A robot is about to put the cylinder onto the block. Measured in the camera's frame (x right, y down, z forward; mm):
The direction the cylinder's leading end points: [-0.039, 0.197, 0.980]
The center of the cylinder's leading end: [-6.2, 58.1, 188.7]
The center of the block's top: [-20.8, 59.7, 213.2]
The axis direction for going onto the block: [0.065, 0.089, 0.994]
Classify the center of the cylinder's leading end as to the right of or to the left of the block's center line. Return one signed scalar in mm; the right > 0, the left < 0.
+16
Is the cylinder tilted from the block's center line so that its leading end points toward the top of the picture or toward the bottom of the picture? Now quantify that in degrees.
6 degrees down
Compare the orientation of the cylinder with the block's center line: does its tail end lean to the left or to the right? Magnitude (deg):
6 degrees right
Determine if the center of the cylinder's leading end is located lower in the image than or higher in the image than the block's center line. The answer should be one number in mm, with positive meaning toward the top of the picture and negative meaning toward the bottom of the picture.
-1
